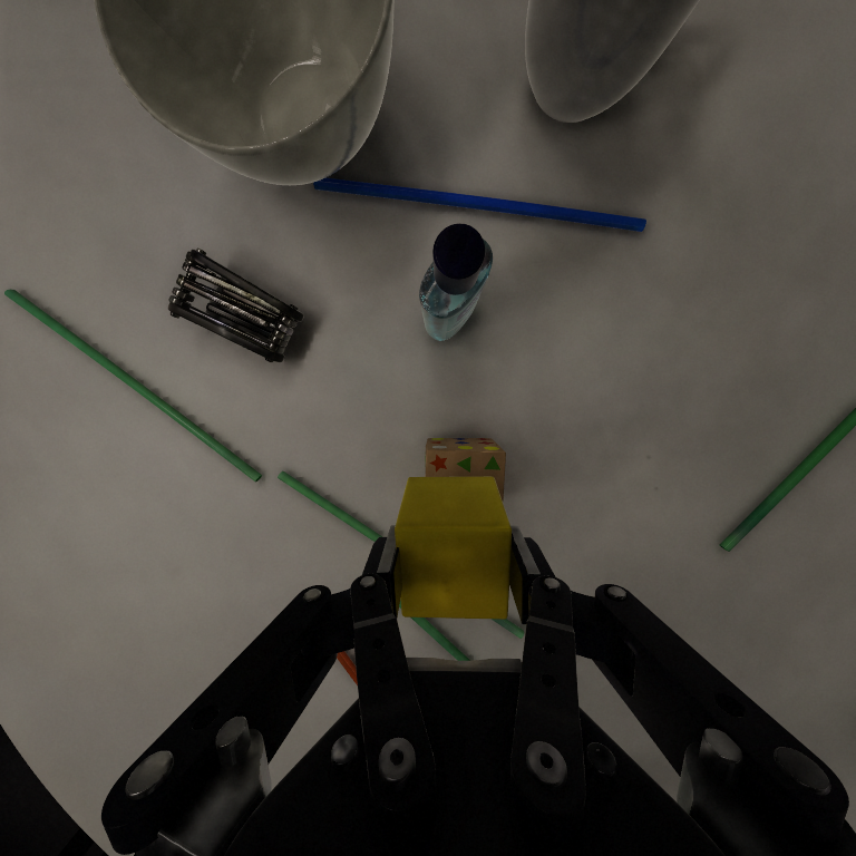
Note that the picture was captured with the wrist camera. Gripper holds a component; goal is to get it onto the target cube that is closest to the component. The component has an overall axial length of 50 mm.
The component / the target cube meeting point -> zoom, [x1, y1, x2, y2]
[340, 410, 520, 590]
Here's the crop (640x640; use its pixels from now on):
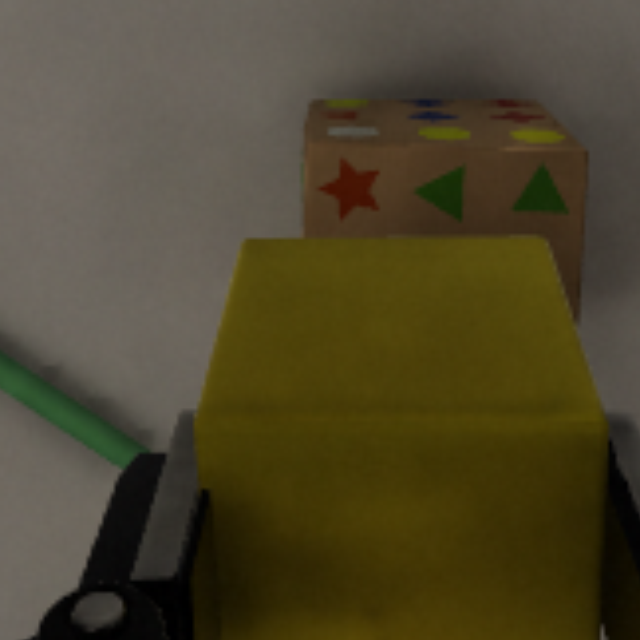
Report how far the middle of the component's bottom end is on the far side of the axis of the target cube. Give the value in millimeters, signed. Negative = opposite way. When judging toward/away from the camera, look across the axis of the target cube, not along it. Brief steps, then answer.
Leading end at [394, 367], target cube at [441, 284]
Gap along the axis ≈ 27.8 mm
Pushed straight on, it lands at [389, 309]
Its miss has a component of 17.5 px farther from the camera
Scale that way ≈ 5.08 px/mm
Offset = 17.5 / 5.08 = 3.4 mm
=> 3.4
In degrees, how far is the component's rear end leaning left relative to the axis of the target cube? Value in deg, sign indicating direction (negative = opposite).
2
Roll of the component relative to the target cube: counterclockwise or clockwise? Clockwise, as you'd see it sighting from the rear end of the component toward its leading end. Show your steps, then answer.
Across its leading end, its midline runs from [248, 367] to [543, 367]
Matched to the target cube, that would run from [247, 361] to [543, 374]
So it's rolled about 3° counterclockwise
=> Counterclockwise
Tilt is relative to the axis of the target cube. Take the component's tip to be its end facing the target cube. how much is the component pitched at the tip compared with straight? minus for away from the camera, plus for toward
+10°
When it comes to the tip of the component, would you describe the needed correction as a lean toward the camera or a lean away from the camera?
Away
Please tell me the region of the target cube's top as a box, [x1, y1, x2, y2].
[297, 140, 591, 424]
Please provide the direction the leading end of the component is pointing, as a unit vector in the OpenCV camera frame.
[0.05, -0.30, 0.95]
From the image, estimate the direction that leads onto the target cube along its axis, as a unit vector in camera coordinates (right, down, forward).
[0.04, -0.13, 0.99]
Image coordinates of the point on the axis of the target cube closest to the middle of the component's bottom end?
[454, 339]
